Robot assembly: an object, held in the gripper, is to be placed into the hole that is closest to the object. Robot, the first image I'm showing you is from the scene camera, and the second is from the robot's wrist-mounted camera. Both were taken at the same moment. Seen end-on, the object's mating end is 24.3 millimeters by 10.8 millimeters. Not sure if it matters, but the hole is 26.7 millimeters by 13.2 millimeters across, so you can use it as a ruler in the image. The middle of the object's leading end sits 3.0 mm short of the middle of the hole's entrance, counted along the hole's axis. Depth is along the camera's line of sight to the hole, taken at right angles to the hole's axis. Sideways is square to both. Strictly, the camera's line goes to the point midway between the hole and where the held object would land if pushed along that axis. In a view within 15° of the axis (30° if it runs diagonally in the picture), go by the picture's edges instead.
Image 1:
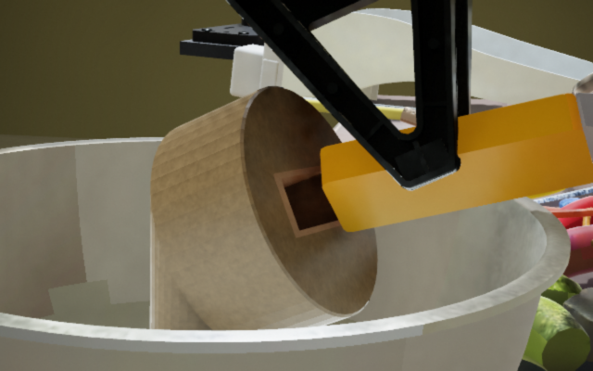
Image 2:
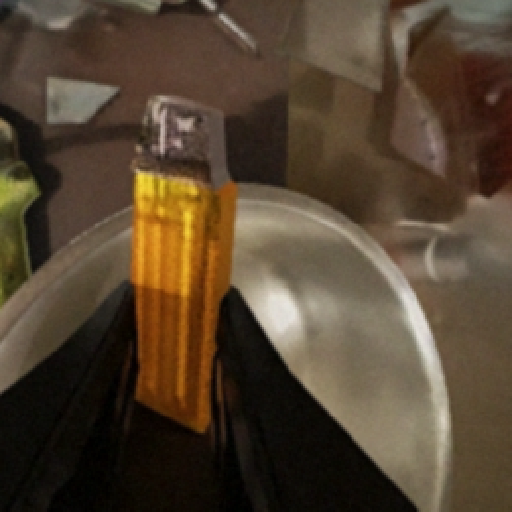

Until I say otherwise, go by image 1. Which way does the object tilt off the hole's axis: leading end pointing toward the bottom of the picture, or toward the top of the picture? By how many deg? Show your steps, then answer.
Leading end at (330, 192)
50 mm back along its center line: (529, 146)
If it were straight, that would be at (512, 120)
The difference has a component of 30.4 px toward the bottom of the picture
At about 4.28 px/mm, that's 30.4 / 4.28 = 7.1 mm
Its tail end leans asin(7.1 / 50) = 8° that way, so its leading end points toward the top of the picture
Answer: 8 degrees up
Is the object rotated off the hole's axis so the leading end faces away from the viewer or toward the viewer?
toward
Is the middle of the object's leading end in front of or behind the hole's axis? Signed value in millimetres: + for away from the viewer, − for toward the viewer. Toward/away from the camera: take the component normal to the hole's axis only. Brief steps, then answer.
Image 1: leading end at (330, 192), hole at (315, 198)
Image 2: leading end at (171, 399), hole at (180, 408)
Let g be the gap along the axis, d the offset away from image 1's camera, and s the offset downward in image 1
s ≈ 0.0 mm
In image 1 it looks 4.1 mm out along the axis: 0.89 g + 0.45 d = 4.1
In image 2 it looks -2.9 mm across the axis (right is positive): -0.85 d - 0.52 s = -2.9
Solving: g = 2.9 mm, d = 3.4 mm
Answer: +3.4
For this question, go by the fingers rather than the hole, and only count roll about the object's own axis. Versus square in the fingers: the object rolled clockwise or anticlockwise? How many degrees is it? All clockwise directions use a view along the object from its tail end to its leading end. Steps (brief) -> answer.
Across its leading end, its midline runs from (329, 174) to (331, 211)
Square in the fingers, that would run from (326, 171) to (334, 213)
So it's rolled about 26° clockwise
Answer: 26 degrees clockwise
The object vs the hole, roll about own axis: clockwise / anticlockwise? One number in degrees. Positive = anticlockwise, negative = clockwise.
-34
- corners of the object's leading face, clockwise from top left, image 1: (314, 150), (343, 197), (345, 233), (316, 187)
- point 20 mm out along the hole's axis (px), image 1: (384, 171)
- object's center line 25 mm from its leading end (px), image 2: (179, 318)
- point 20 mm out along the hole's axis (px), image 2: (203, 354)
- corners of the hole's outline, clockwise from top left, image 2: (134, 378), (220, 391), (229, 441), (131, 428)
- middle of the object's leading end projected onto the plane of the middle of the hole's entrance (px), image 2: (168, 407)
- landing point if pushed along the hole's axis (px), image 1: (320, 196)
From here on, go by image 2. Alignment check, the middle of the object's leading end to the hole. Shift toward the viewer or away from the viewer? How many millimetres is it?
1.7 mm away
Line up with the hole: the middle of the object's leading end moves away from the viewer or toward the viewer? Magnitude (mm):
1.7 mm away
